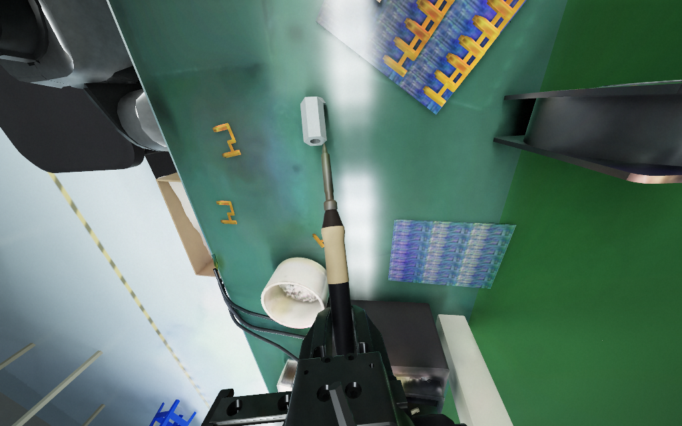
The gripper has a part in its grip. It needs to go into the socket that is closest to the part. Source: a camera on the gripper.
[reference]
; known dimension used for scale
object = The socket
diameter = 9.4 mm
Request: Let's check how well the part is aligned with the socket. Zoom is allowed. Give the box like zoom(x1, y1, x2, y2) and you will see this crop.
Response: zoom(260, 90, 360, 190)
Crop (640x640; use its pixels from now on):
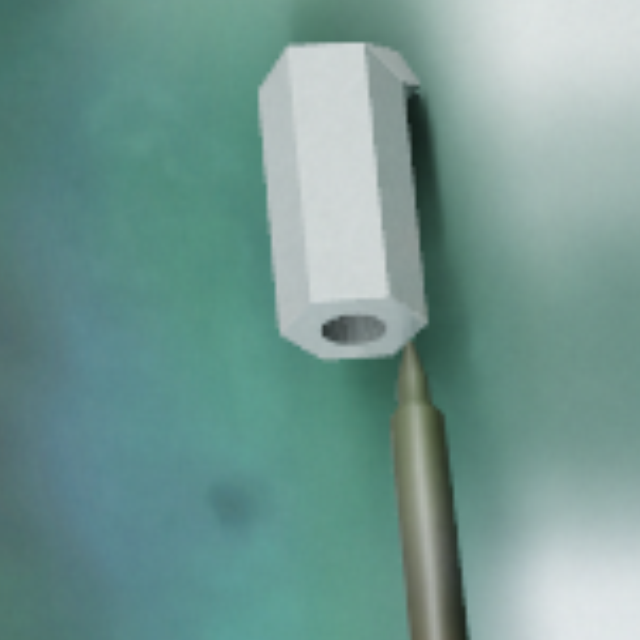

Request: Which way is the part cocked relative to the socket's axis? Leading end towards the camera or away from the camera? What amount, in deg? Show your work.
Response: If it were straight, the part would be seen about 65° from end-on
It's seen about 60° from end-on
Its tail end leans 65 - 60 = 5° towards the camera, so its leading end points away from the camera
Answer: 5° away

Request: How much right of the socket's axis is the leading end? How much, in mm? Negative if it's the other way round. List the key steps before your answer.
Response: Leading end at (409, 342), socket at (353, 329)
Gap along the axis ≈ 2.6 mm
Pushed straight in, it lands at (407, 325)
Its miss has a component of 53.8 px right
Scale that way ≈ 6.98 px/mm
Offset = 53.8 / 6.98 = 7.7 mm
Answer: 7.7
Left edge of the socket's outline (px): (320, 332)
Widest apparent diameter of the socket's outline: 66 px
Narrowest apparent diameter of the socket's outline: 31 px
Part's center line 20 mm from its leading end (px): (422, 473)
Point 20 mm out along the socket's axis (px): (366, 465)
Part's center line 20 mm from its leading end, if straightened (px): (422, 478)
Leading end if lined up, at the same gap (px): (355, 347)
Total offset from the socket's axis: 7.7 mm
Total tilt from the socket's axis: 5°
